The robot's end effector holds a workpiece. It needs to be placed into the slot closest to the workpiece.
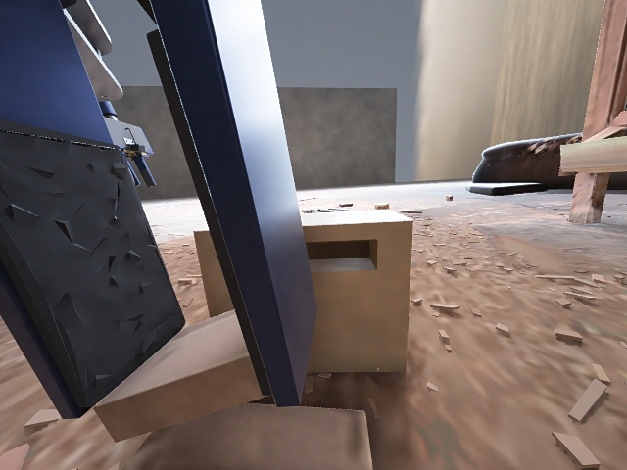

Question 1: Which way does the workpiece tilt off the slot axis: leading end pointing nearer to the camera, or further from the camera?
Further

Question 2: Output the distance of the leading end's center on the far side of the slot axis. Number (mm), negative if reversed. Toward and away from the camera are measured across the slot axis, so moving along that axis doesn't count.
17.5

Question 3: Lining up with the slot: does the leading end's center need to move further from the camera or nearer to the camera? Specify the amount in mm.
Nearer, 17.5 mm

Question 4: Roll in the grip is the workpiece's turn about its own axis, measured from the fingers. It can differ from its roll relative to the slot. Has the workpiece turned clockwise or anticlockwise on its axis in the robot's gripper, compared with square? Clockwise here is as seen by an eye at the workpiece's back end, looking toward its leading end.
Anticlockwise

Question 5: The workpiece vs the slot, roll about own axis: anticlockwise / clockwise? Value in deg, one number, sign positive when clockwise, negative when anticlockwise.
-19.5

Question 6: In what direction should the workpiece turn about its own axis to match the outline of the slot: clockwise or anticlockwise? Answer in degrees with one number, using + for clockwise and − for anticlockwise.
19.5
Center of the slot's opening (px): (326, 256)
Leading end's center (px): (239, 321)
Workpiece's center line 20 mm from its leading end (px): (197, 382)
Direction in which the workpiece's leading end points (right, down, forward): [0.07, -0.18, 0.98]
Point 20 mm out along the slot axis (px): (327, 279)
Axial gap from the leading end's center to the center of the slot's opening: 25.9 mm
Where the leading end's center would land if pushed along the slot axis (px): (264, 280)
